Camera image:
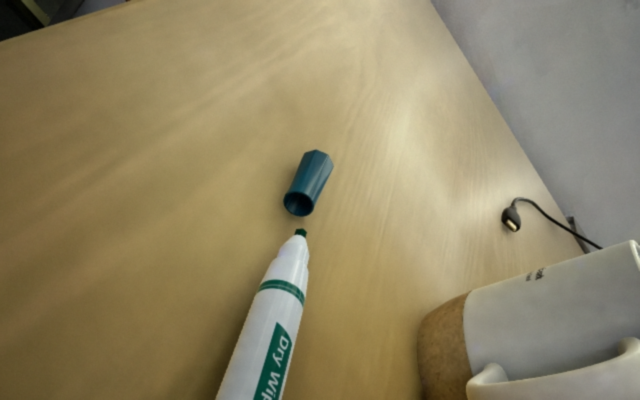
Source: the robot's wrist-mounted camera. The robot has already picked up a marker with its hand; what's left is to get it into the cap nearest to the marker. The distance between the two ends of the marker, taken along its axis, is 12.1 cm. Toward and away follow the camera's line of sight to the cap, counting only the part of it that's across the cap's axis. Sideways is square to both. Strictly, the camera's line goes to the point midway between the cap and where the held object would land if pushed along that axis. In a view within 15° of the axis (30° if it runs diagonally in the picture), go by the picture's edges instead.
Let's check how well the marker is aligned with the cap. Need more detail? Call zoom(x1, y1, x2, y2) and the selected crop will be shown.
zoom(240, 140, 370, 270)
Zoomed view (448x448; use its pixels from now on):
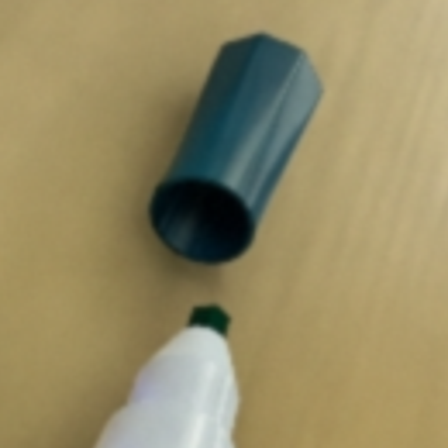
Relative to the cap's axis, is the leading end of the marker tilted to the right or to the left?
left
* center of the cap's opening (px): [201, 220]
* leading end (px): [209, 308]
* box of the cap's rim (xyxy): [154, 180, 249, 260]
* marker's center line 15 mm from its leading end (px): [182, 392]
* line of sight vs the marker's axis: 43°
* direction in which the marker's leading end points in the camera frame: [0.17, -0.60, 0.78]
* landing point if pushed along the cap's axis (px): [239, 237]
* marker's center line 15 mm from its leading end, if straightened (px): [173, 390]
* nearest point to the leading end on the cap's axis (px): [168, 291]
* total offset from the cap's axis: 5 mm
